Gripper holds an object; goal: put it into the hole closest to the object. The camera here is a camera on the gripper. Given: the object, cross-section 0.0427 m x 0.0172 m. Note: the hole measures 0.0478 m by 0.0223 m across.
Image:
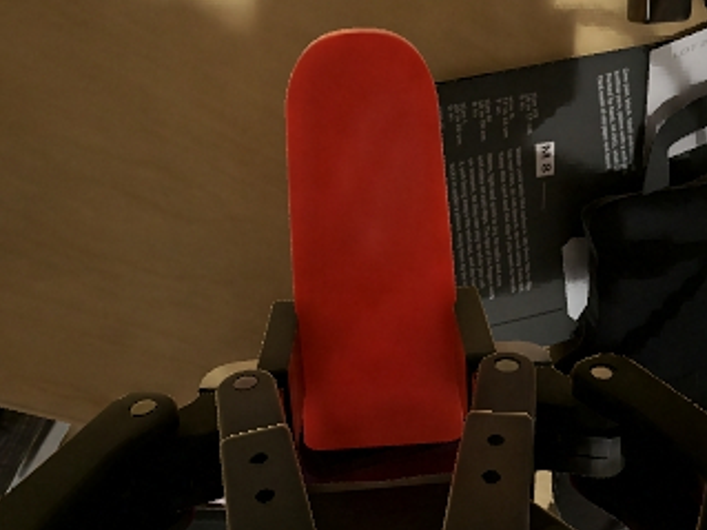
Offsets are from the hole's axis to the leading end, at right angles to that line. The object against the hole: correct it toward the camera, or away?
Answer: away
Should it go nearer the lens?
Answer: No
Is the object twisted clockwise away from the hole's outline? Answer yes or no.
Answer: Yes
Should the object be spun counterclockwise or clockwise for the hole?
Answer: Counterclockwise
